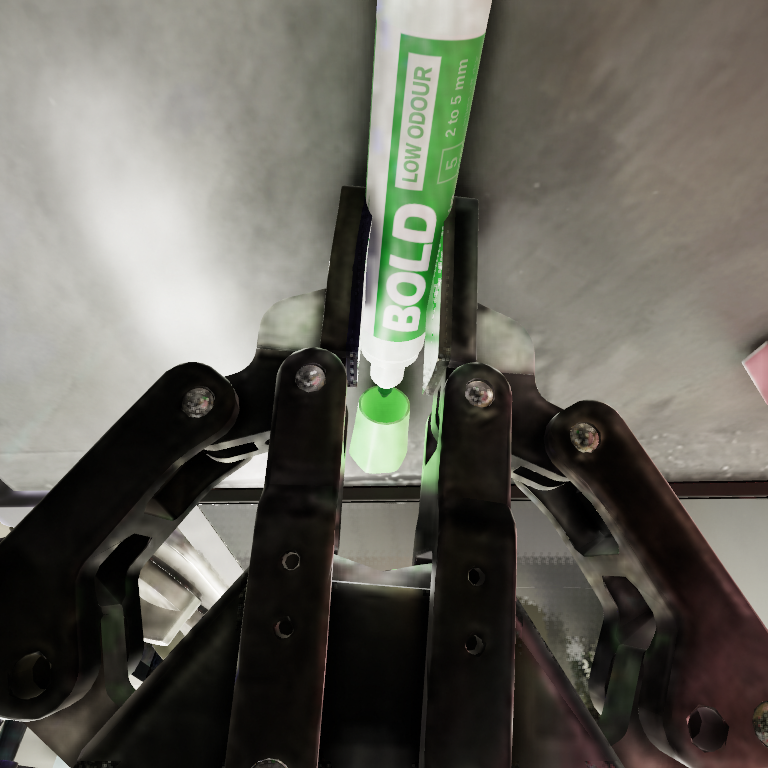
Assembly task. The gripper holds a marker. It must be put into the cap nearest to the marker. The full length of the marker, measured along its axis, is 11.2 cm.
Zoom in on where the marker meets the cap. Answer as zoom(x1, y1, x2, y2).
zoom(290, 300, 450, 460)
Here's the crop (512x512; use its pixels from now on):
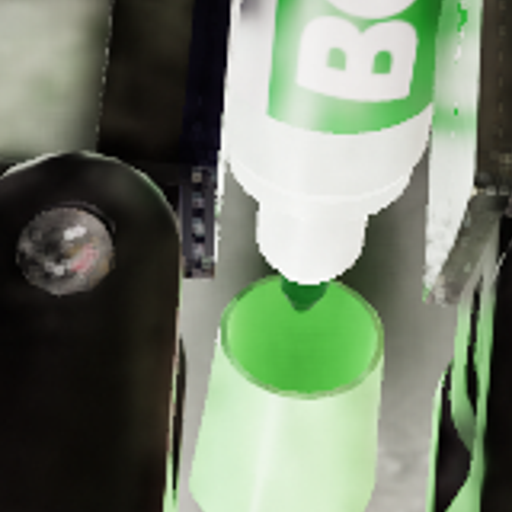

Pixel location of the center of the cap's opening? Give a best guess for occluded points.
[302, 334]

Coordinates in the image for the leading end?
[301, 306]

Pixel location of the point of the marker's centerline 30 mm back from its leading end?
[332, 56]

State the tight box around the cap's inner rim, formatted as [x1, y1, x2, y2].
[226, 277, 376, 393]

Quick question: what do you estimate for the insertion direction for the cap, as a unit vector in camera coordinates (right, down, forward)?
[-0.08, 0.67, 0.73]

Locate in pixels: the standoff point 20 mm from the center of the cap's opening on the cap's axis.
[322, 178]

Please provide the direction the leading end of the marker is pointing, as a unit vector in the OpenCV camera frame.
[-0.08, 0.67, 0.74]

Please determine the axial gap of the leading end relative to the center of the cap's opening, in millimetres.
1.6 mm

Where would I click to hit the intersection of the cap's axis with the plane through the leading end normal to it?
[303, 322]

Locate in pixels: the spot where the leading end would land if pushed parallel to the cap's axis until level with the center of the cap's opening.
[299, 317]

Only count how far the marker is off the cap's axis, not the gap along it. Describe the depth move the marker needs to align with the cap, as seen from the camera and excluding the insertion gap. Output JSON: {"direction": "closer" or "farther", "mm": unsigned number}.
{"direction": "closer", "mm": 1.9}

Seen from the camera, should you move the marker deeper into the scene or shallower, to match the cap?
Shallower

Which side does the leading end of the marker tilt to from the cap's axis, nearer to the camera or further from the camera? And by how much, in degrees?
0°
